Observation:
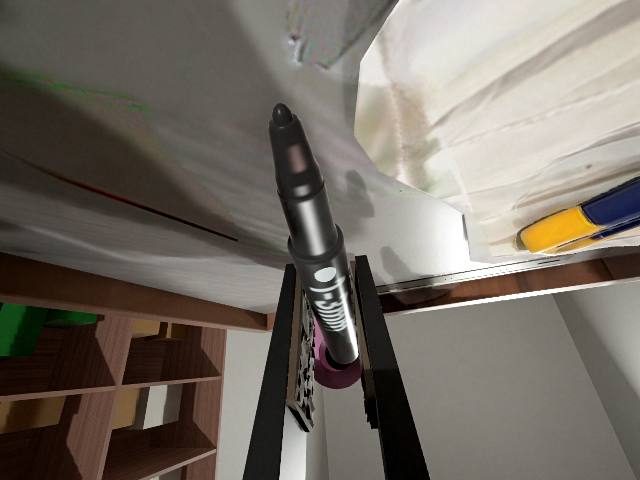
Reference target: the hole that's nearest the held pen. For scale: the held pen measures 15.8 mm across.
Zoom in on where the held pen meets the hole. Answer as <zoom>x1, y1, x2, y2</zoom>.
<zoom>280, 300, 380, 400</zoom>
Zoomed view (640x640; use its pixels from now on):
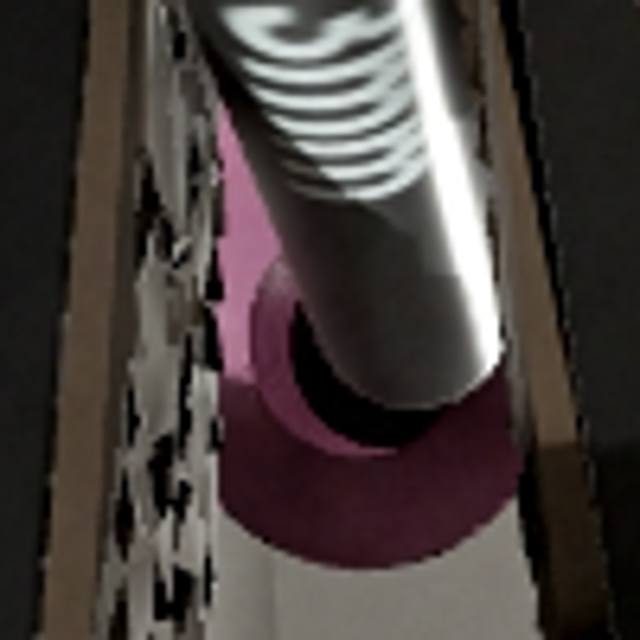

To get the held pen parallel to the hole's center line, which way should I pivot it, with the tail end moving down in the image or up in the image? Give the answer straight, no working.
down

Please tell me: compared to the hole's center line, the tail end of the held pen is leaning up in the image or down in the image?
up

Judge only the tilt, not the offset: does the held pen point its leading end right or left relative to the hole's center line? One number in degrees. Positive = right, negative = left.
1.5

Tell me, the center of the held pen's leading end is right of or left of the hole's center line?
right

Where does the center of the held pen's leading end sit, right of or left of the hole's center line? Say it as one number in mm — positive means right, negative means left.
5.8

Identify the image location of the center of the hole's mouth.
[355, 334]

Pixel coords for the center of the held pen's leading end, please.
[413, 315]

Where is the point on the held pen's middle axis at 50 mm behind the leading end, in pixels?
[335, 25]

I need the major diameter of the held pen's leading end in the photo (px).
194 px

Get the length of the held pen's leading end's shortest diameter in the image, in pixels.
188 px

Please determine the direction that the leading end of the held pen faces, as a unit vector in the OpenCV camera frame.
[0.16, 0.65, 0.74]

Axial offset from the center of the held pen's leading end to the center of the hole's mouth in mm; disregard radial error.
Can't tell exactly from nearly end-on: roughly 0 to 17 mm. A look from the side would help.

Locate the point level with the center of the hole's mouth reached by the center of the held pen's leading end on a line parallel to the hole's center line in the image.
[421, 321]

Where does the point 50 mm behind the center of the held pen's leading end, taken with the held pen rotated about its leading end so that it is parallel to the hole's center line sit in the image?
[360, 272]
